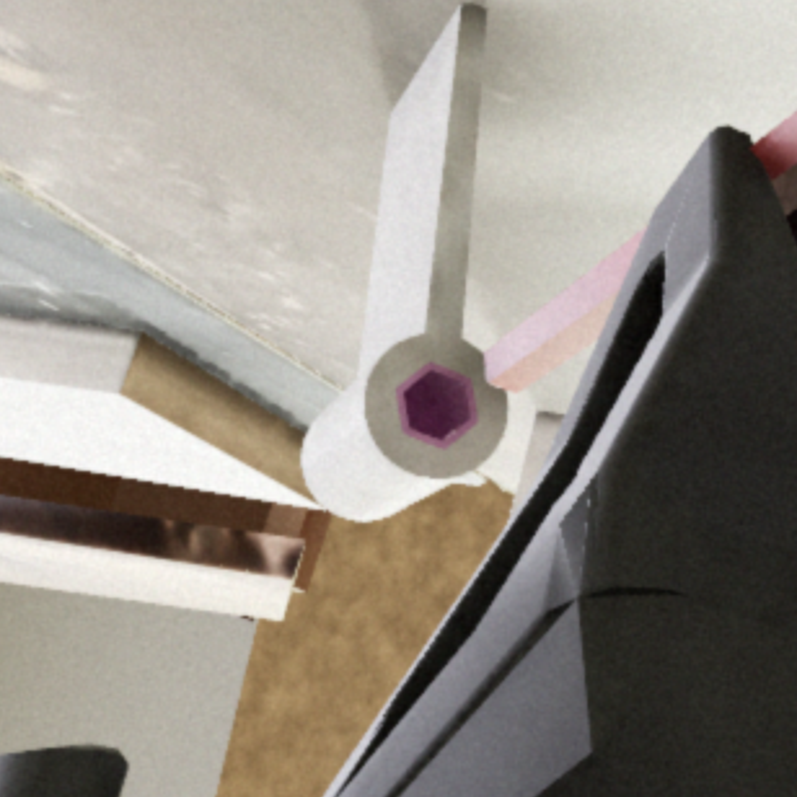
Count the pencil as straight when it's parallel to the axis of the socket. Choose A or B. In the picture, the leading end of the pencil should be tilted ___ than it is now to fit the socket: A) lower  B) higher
B
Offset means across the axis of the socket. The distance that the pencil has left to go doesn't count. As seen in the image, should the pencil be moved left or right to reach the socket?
Left
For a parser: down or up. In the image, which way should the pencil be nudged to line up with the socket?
down
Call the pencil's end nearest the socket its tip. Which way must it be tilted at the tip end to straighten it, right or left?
right
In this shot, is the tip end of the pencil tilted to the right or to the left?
It's tilted to the left.
